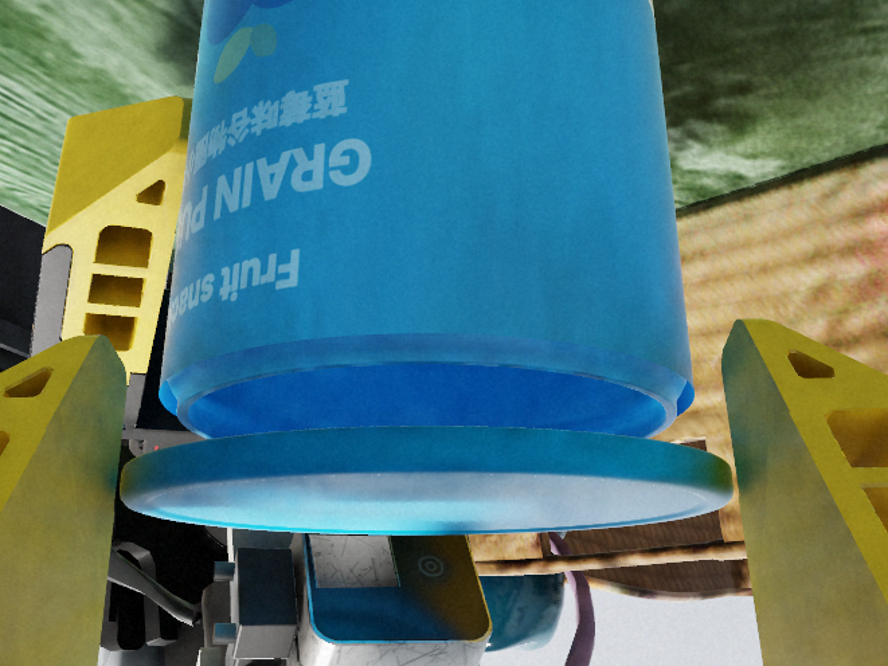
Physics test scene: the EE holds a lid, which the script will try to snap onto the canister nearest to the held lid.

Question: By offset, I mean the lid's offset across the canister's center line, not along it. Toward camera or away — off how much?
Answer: 7 mm toward the camera.
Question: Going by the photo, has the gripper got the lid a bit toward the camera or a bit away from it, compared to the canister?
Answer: A bit toward the camera, 7 mm.
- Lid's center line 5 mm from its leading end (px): [428, 509]
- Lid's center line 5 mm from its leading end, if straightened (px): [427, 508]
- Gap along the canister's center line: 11 mm
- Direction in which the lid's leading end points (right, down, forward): [0.00, -0.93, 0.38]
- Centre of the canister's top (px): [427, 426]
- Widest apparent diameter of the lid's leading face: 606 px
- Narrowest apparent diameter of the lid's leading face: 86 px
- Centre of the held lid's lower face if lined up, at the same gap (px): [427, 485]
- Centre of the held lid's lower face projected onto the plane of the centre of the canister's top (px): [428, 418]
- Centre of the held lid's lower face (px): [428, 478]
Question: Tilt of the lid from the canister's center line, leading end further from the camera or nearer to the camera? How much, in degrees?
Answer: Nearer, 1 degree
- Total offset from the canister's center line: 7 mm
